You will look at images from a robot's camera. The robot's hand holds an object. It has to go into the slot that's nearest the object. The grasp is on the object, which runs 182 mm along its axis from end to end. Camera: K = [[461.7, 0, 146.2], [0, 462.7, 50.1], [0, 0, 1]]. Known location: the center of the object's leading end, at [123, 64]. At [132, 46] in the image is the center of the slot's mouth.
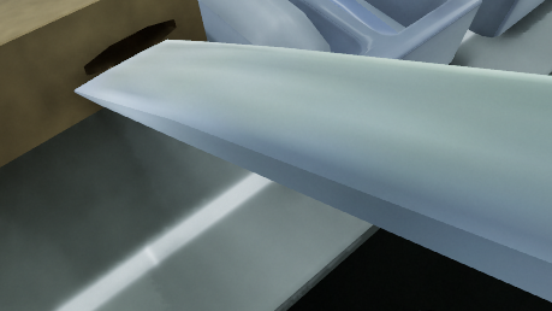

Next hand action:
Tilt the object's tail end 5.6° toward the bottom of the picture and 4.4° further from the camera, pivoting on its leading end. Move the object 3.9 mm toward the top of the picture and 4.5 mm further from the camera. Then push it straight in.

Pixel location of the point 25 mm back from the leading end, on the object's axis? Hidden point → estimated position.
[210, 84]

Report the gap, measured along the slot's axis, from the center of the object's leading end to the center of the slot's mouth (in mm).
6.2

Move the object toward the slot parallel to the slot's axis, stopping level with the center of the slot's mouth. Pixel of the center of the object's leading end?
[107, 57]
